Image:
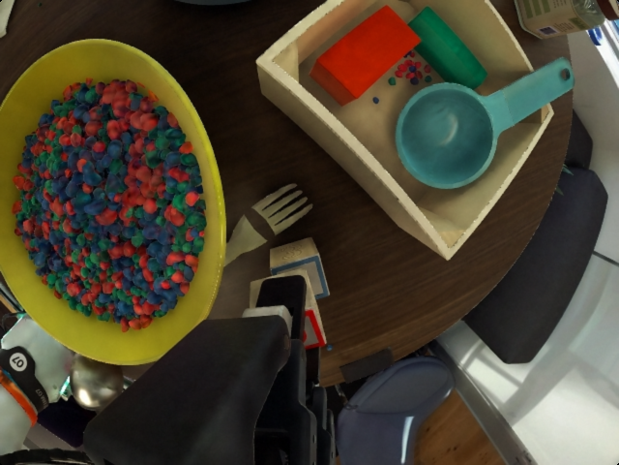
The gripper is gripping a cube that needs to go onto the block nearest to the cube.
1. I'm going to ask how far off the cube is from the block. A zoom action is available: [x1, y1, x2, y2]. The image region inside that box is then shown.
[230, 210, 380, 360]
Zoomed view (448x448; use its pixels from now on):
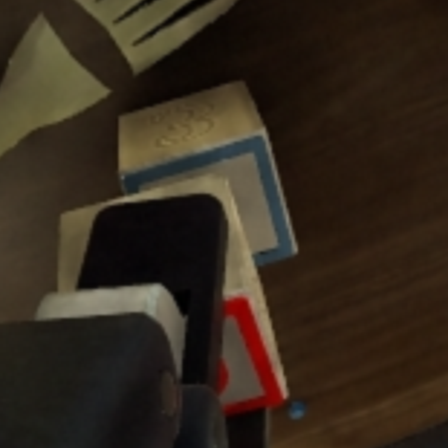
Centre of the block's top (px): [211, 218]
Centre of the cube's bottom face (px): [164, 249]
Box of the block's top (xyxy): [119, 134, 296, 294]
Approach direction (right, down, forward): [-0.13, -0.31, 0.94]
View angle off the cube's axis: 43.2 degrees
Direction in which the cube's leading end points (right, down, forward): [-0.15, -0.50, 0.85]
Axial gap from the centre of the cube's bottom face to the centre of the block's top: 0.010 m
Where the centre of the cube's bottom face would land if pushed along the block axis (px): [161, 223]
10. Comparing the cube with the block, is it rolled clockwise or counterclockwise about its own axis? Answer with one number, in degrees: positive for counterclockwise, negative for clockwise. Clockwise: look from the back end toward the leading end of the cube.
0.6
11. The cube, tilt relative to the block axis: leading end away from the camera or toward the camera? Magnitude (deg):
Toward, 11.9 degrees
